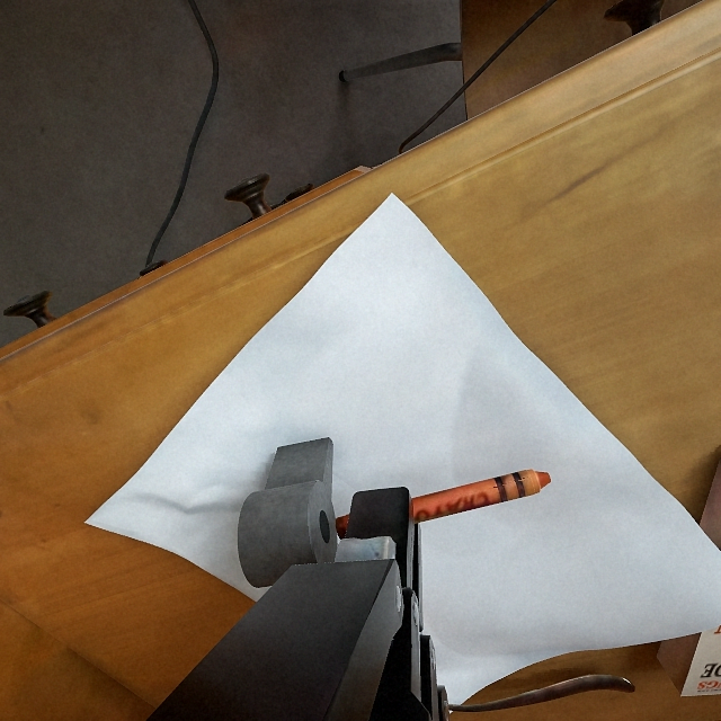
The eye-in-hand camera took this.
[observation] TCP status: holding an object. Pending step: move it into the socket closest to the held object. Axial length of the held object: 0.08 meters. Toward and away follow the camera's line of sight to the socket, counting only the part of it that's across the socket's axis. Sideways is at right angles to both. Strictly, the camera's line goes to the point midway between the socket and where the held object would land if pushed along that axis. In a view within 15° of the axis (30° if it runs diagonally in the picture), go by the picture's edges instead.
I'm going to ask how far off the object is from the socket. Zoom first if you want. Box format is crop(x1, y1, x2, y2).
crop(260, 490, 380, 610)
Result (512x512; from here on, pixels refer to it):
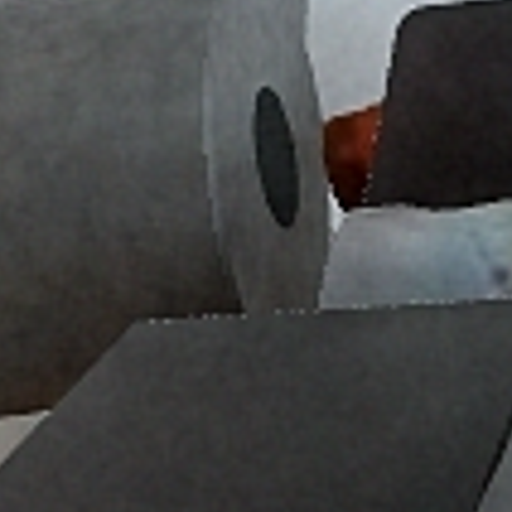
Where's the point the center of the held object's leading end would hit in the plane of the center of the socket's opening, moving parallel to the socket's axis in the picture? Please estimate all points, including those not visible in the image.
(290, 176)
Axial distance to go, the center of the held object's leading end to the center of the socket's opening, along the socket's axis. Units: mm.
4.2 mm
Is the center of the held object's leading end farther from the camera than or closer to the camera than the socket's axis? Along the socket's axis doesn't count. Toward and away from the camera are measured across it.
farther
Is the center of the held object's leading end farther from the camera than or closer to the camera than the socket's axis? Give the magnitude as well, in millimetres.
farther, 3.7 mm
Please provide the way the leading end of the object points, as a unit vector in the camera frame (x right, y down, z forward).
[-0.96, 0.27, 0.09]
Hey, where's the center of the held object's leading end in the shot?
(335, 168)
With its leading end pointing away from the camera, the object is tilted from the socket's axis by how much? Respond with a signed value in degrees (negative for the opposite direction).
-1
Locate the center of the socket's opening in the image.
(276, 156)
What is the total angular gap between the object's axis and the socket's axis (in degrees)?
4 degrees
